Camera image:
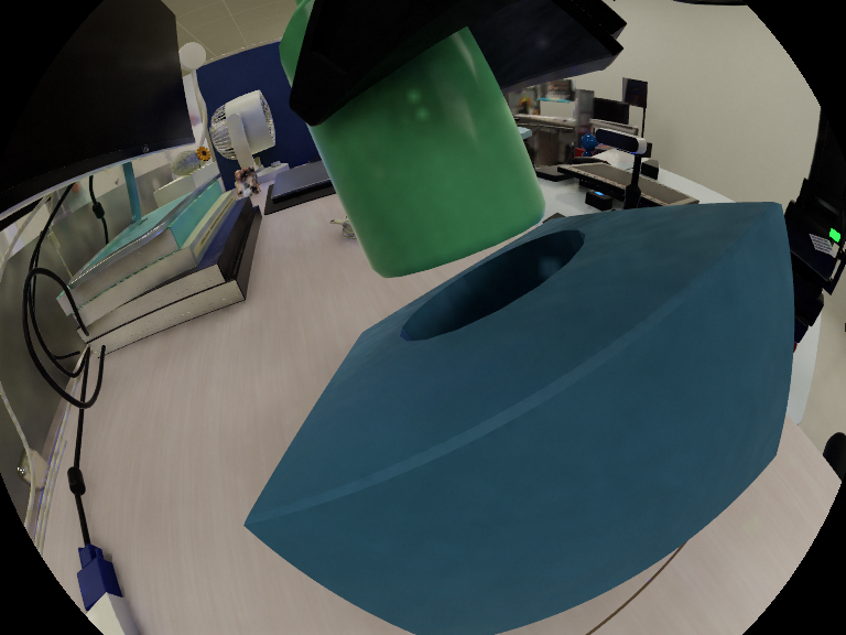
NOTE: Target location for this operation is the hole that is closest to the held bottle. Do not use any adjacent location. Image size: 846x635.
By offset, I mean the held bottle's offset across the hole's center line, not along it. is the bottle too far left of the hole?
yes
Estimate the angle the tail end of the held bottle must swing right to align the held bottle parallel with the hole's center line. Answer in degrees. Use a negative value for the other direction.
-10
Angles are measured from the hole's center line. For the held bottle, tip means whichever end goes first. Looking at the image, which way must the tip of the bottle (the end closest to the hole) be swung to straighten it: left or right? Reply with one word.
right
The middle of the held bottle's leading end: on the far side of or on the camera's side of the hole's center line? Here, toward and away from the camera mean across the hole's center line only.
far side
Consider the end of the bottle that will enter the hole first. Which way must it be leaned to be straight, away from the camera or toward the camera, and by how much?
Toward the camera, 6°
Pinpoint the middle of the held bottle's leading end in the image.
x=459, y=240
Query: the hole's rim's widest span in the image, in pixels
210 px
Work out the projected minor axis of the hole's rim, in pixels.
48 px
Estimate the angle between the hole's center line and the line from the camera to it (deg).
78 degrees
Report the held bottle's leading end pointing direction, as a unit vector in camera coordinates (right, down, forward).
[0.38, 0.86, 0.33]
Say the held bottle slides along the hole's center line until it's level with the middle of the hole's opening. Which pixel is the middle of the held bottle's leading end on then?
x=483, y=279
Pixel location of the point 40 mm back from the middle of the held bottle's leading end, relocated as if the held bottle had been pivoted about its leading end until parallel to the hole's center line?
x=379, y=117
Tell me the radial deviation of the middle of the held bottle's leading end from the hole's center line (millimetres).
3.1 mm
